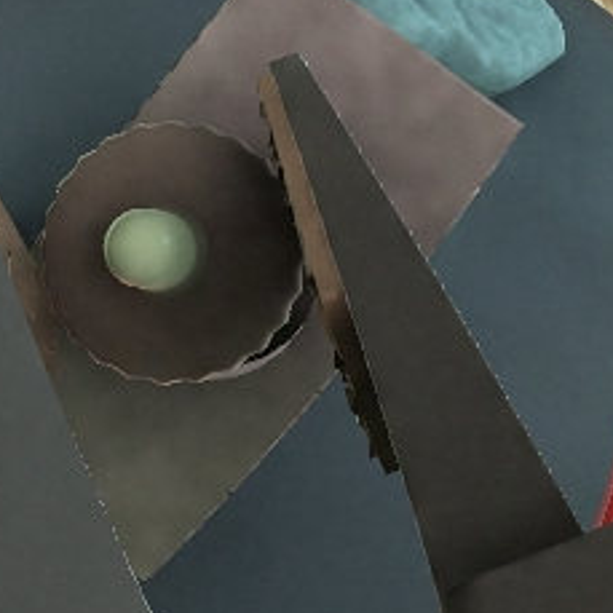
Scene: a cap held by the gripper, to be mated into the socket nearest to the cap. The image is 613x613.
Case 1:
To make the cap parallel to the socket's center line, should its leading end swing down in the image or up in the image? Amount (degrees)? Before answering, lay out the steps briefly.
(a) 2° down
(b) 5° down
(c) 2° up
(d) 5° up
Leading end at [178, 253]
20 mm back along its center line: [146, 248]
If it were straight, that would be at [146, 255]
The difference has a component of 6.8 px up in the image
At about 8.44 px/mm, that's 6.8 / 8.44 = 0.8 mm
Its tail end leans asin(0.8 / 20) = 2° that way, so its leading end points down in the image
Final answer: c

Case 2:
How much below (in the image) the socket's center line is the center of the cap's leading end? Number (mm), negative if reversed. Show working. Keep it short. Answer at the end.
Leading end at [178, 253], socket at [205, 269]
Gap along the axis ≈ 20.8 mm
Pushed straight in, it lands at [203, 252]
Its miss has a component of 17.1 px up in the image
Scale that way ≈ 6.07 px/mm
Offset = 17.1 / 6.07 = 2.8 mm
Final answer: -2.8
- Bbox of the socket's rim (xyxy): [96, 158, 318, 380]
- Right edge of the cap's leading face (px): [307, 251]
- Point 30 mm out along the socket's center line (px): [167, 276]
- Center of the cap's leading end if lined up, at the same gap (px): [181, 273]
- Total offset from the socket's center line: 2.8 mm
